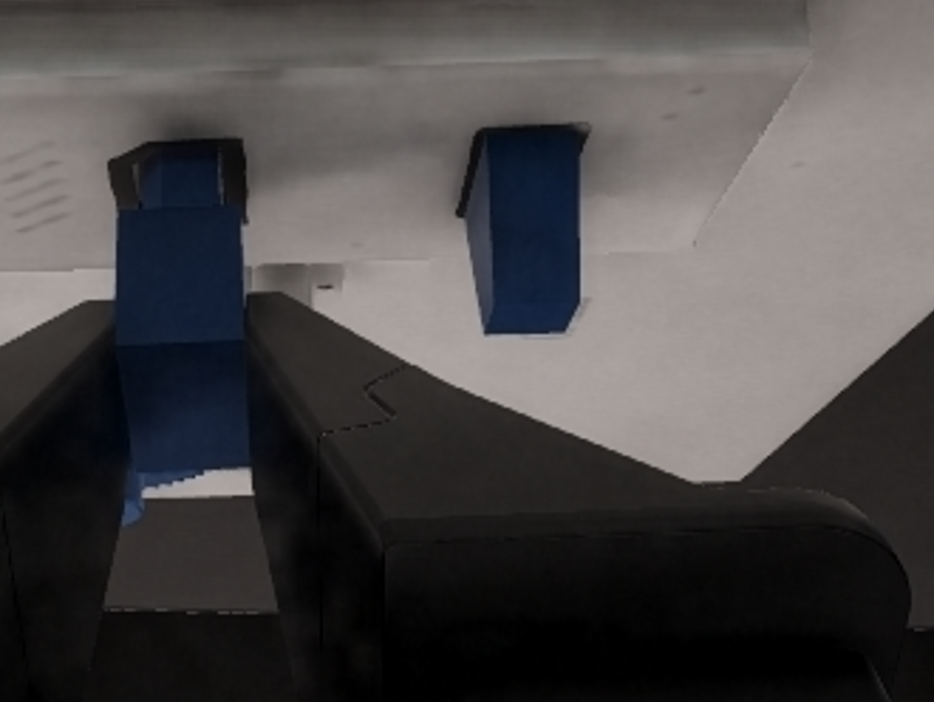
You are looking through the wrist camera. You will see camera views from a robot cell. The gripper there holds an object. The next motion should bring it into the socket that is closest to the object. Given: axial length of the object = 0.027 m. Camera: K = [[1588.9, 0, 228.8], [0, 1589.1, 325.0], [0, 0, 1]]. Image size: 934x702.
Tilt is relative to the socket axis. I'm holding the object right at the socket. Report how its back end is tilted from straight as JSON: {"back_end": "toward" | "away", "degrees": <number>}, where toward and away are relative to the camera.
{"back_end": "toward", "degrees": 19}
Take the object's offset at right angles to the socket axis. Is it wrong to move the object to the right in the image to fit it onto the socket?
Yes
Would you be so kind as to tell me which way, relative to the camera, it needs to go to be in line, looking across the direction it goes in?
Away from the camera
